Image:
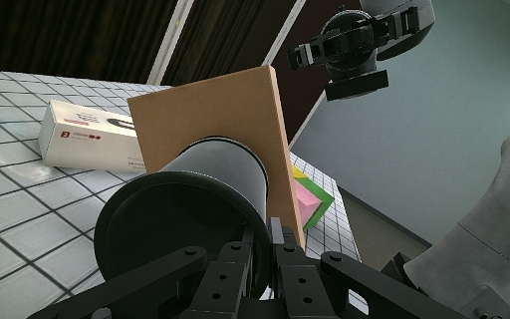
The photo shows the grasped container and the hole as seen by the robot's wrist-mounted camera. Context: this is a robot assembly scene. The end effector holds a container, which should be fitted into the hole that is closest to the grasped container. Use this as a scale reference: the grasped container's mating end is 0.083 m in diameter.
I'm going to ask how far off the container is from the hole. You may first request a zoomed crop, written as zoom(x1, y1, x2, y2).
zoom(70, 50, 290, 270)
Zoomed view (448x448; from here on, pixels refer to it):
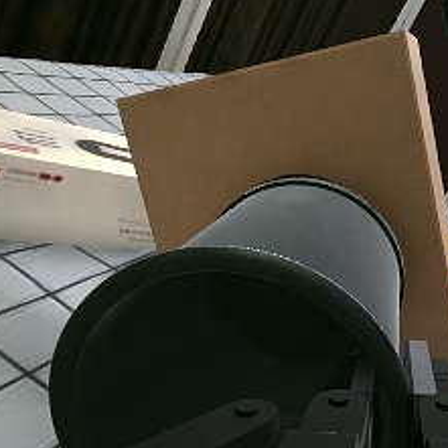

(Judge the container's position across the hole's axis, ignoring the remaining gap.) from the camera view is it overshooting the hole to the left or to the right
to the right

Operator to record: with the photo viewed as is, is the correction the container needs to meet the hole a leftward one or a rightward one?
Leftward

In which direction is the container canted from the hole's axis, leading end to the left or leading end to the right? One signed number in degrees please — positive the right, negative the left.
-9

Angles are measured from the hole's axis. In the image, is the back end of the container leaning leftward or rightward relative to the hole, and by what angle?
Rightward, 9°

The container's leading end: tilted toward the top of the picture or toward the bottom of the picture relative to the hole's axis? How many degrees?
up, 4 deg

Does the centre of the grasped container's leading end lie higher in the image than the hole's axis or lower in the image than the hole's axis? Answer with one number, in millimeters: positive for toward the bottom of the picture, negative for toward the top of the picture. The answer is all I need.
-2.2
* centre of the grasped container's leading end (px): (304, 275)
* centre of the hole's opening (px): (302, 271)
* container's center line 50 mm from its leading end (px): (276, 334)
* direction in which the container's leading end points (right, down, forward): [0.05, -0.28, 0.96]
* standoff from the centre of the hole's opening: 12.4 mm
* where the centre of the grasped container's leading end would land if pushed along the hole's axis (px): (313, 267)
